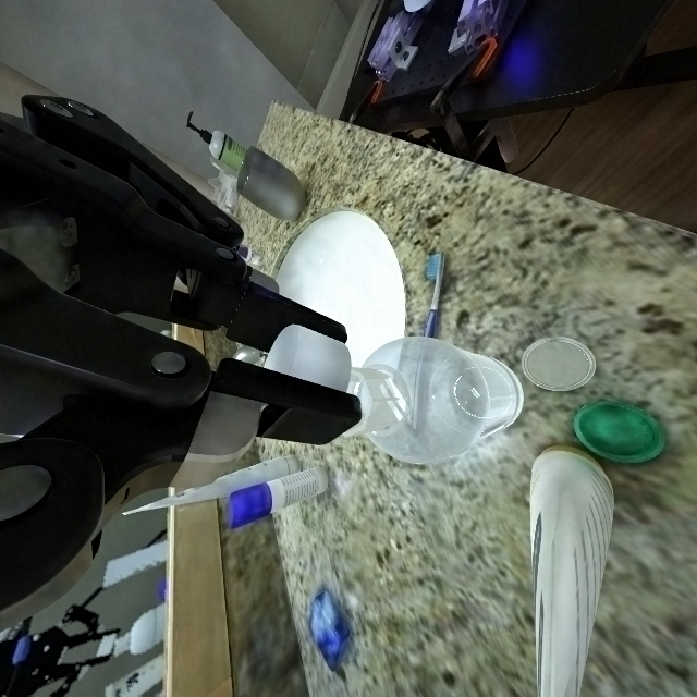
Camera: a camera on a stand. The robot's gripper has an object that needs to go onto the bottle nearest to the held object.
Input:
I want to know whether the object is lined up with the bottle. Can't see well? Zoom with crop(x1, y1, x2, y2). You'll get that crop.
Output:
crop(250, 310, 440, 500)
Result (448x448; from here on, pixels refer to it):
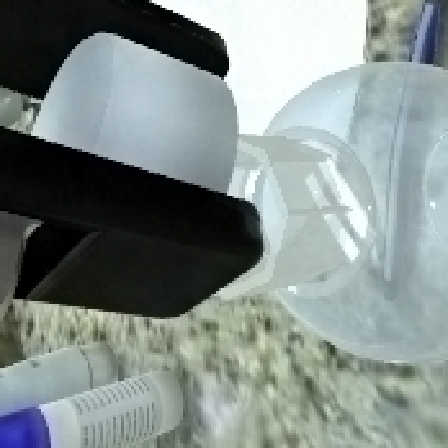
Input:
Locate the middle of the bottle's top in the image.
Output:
[223, 213]
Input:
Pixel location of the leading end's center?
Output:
[179, 165]
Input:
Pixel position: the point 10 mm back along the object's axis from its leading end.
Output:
[119, 147]
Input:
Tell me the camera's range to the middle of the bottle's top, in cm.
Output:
7.9 cm
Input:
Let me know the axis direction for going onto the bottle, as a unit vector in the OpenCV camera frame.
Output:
[0.71, 0.13, 0.69]
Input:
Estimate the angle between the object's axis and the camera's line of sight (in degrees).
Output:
62°
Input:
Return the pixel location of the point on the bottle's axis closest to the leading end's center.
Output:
[201, 214]
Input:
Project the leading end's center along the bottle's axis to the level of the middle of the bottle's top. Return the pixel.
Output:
[201, 166]
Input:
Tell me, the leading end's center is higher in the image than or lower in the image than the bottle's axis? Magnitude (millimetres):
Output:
higher, 7 mm
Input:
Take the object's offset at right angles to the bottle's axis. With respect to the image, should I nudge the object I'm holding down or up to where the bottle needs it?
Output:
down
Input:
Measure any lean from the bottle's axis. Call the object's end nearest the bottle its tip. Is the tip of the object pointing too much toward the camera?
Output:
Yes
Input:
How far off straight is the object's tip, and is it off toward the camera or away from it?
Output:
10°, toward the camera
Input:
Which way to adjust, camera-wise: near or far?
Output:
Near.
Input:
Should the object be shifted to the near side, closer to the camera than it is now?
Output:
Yes
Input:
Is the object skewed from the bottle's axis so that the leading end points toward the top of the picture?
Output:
no
